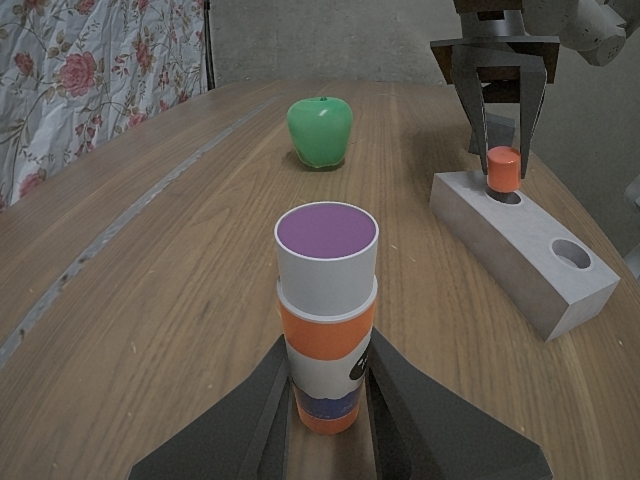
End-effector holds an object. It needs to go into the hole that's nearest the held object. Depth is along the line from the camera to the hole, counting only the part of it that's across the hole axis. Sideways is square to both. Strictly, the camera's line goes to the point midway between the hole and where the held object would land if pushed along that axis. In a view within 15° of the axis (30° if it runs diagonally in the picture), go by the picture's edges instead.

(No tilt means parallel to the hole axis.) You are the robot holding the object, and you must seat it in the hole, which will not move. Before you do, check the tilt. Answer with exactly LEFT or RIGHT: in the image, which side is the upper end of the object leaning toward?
LEFT
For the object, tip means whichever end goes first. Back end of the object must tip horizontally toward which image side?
Right
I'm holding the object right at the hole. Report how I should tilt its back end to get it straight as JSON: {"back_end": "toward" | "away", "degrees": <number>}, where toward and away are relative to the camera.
{"back_end": "away", "degrees": 13}
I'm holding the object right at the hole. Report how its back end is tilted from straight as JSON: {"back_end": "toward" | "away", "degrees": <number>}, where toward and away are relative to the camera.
{"back_end": "toward", "degrees": 13}
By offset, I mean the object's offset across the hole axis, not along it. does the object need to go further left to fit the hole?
no
